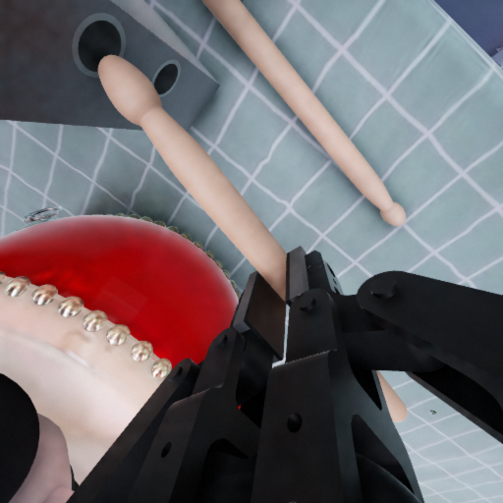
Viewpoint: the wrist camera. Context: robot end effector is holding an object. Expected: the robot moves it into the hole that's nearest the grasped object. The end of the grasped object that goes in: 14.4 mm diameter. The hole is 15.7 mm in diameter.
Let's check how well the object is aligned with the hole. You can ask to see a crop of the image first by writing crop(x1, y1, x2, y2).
crop(40, 0, 320, 280)
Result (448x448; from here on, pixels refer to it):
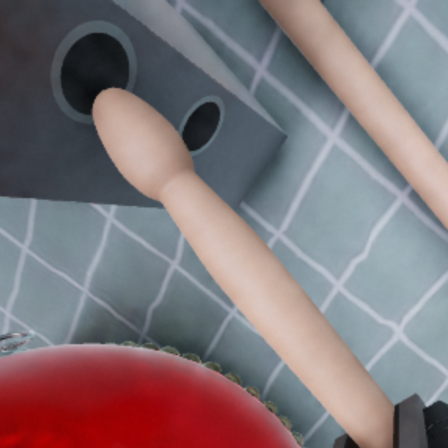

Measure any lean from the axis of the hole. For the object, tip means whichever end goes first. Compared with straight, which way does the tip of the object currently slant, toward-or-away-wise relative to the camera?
Toward the camera

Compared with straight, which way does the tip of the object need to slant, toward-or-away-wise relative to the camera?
Away from the camera

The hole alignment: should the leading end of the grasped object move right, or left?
Right

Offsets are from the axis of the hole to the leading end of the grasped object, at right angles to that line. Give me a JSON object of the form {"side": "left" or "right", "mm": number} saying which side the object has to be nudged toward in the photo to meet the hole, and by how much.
{"side": "right", "mm": 2}

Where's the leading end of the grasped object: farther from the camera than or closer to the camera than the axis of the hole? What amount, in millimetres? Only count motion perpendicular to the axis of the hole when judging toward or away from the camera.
4 mm closer

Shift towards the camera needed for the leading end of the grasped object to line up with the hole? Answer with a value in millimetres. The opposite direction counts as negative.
-4
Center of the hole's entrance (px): [97, 77]
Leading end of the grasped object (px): [103, 98]
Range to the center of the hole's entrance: 10.8 cm
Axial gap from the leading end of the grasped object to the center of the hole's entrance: 6 mm
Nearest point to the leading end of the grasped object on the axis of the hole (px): [120, 101]
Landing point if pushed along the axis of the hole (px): [78, 72]
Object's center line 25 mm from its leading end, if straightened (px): [204, 200]
